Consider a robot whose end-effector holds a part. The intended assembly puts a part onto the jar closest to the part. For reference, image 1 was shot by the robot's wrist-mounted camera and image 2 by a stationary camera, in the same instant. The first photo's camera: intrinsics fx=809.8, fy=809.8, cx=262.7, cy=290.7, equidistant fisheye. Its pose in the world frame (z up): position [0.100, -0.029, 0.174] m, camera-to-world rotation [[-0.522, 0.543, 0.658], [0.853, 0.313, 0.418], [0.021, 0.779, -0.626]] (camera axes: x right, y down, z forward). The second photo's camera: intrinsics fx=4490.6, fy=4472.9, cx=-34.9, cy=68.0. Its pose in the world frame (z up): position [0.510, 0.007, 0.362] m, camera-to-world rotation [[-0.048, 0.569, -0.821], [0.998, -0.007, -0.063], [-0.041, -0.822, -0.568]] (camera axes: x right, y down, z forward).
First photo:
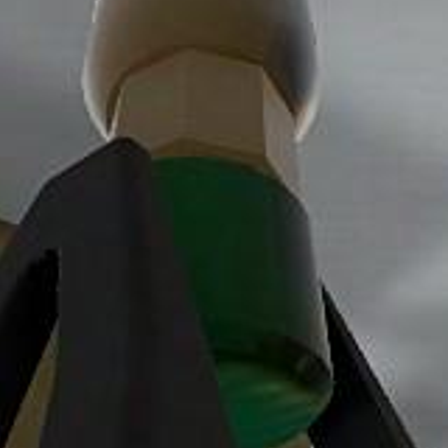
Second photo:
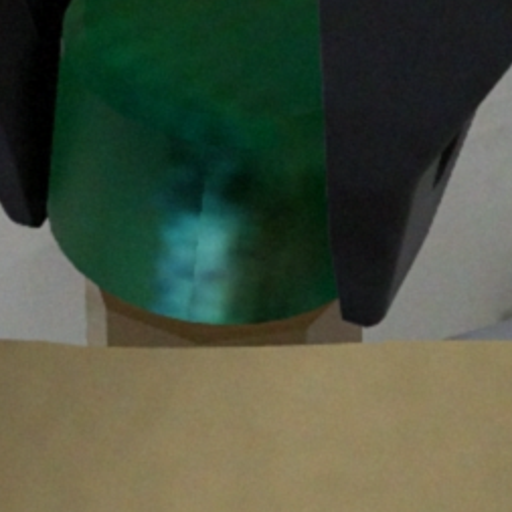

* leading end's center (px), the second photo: (212,217)
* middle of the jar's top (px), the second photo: (222,259)
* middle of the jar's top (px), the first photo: (196,218)
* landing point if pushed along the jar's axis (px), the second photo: (213,259)
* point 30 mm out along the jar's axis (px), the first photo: (188,423)
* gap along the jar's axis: 0.0051 m
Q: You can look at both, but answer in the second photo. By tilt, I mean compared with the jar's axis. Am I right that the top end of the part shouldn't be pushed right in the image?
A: Yes
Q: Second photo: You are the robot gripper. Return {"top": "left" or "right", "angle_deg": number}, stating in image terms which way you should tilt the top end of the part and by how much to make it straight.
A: {"top": "left", "angle_deg": 5}
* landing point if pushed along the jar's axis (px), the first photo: (189,216)
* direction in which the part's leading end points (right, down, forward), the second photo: [-0.04, 0.80, 0.60]
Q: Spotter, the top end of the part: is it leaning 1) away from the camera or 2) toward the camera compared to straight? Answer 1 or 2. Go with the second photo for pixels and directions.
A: 2
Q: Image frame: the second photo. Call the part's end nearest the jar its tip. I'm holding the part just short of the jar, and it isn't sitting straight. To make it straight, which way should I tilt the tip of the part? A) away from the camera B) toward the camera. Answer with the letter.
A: B
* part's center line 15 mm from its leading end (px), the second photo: (224,92)
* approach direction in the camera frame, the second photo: [0.04, 0.82, 0.57]
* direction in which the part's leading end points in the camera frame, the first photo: [-0.07, -0.82, 0.56]
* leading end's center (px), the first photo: (188,245)
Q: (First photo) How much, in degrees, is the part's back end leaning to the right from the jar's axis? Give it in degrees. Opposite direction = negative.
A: 3
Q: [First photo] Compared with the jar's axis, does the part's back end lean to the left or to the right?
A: right
